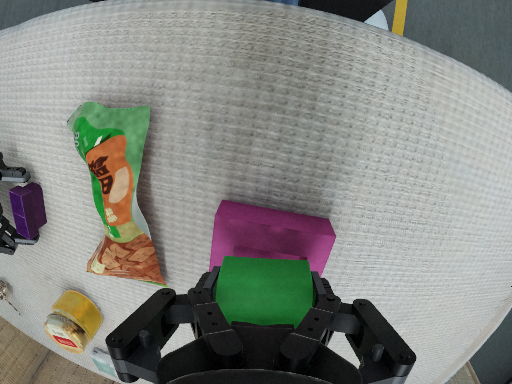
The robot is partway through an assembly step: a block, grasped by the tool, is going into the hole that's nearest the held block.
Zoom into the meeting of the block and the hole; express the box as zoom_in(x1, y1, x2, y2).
zoom_in(180, 150, 390, 360)
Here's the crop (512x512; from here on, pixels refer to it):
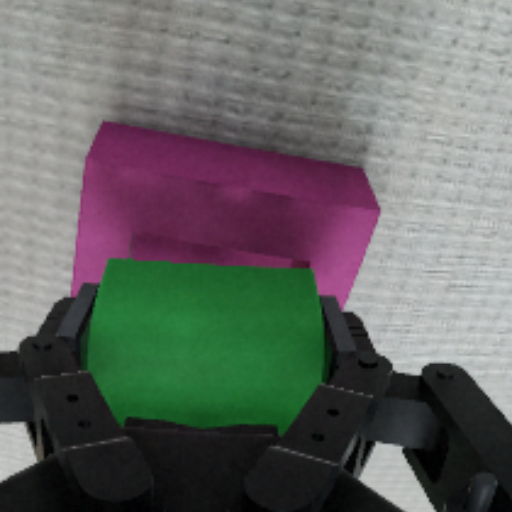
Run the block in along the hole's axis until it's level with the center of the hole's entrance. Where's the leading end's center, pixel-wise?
(208, 287)
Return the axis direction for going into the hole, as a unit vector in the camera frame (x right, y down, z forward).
[0.06, -0.36, 0.93]
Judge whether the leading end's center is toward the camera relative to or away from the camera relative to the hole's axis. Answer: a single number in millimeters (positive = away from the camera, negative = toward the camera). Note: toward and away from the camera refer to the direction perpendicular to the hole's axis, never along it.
-14
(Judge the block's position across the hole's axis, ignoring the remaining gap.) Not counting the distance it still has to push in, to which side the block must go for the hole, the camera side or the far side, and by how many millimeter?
To the far side, 14 mm.
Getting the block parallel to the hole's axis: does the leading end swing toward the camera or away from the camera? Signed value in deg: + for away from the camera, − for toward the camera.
-2
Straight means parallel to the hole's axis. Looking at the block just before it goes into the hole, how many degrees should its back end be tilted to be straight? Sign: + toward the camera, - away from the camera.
-2°
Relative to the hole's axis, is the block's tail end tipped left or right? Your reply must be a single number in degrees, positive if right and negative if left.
0
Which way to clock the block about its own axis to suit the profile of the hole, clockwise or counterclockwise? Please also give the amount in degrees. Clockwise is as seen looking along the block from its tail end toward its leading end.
Clockwise, 8°
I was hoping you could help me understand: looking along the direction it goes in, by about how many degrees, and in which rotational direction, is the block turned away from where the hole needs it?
8° counterclockwise
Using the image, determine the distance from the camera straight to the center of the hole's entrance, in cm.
23.9 cm
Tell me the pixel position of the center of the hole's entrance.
(205, 315)
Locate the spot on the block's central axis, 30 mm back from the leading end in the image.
(201, 407)
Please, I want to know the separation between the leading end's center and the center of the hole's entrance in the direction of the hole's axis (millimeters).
29 mm
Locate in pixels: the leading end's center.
(205, 341)
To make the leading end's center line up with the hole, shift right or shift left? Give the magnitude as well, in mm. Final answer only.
Left, 1 mm
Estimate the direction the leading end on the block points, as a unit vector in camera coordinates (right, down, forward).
[0.06, -0.33, 0.94]
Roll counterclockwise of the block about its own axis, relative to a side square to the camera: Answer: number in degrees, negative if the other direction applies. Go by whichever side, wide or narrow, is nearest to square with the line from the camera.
0
